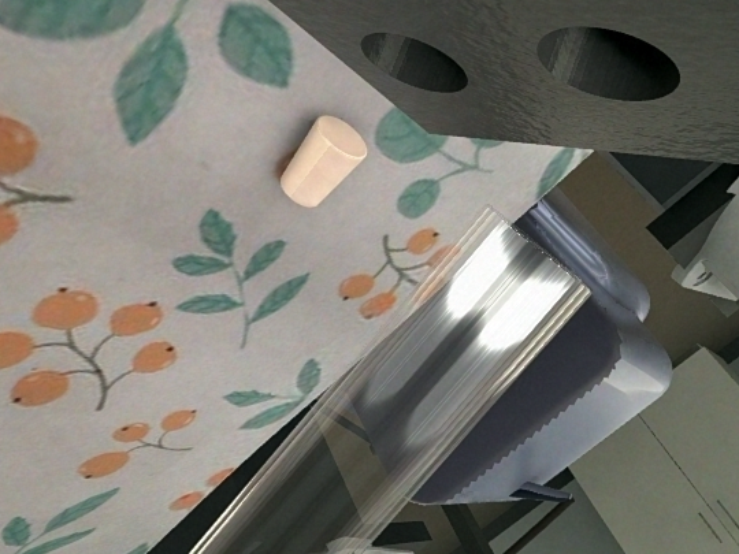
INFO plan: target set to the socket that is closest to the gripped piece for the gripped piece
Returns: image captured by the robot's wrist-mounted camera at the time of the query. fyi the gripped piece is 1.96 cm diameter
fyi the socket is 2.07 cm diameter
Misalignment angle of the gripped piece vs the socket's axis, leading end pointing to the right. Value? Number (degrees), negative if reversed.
21
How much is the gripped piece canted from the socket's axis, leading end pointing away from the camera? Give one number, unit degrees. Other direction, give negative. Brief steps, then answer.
If it were straight, the gripped piece would be seen about 78° from end-on
It's seen about 89° from end-on
Its rear end leans 89 - 78 = 11° further from the camera, so its leading end points nearer to the camera
Answer: -11
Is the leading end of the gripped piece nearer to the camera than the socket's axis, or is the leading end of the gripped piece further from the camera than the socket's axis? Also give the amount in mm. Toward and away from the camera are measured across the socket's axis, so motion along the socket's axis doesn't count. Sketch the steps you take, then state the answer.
Leading end at (539, 246), socket at (605, 66)
Gap along the axis ≈ 27.8 mm
Pushed straight in, it lands at (599, 74)
Its miss has a component of 9.3 px further from the camera
Scale that way ≈ 3.16 px/mm
Offset = 9.3 / 3.16 = 2.9 mm
Answer: Further, 2.9 mm
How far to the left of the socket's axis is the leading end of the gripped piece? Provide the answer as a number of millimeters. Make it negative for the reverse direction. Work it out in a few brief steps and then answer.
Leading end at (539, 246), socket at (605, 66)
Gap along the axis ≈ 27.8 mm
Pushed straight in, it lands at (599, 74)
Its miss has a component of 4.0 px to the left
Scale that way ≈ 6.95 px/mm
Offset = 4.0 / 6.95 = 0.6 mm
Answer: 0.6
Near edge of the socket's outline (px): (618, 31)
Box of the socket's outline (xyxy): [536, 26, 679, 101]
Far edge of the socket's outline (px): (595, 95)
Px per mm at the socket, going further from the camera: 3.2
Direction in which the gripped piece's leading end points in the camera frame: [0.64, -0.77, -0.10]
